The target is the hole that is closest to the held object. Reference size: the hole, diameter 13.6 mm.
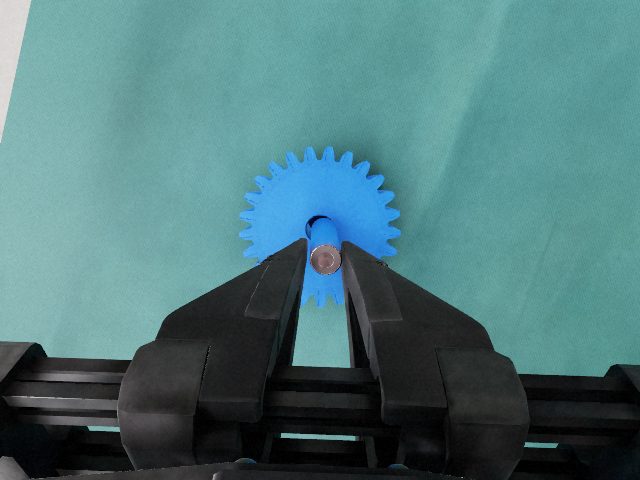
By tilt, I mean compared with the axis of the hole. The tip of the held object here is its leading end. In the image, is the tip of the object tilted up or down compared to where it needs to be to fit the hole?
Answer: up

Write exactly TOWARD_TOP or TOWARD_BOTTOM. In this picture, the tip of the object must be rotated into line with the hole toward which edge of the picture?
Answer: TOWARD_BOTTOM

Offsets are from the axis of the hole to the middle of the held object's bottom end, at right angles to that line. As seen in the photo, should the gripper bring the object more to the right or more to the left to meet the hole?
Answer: It should bring it more to the left.
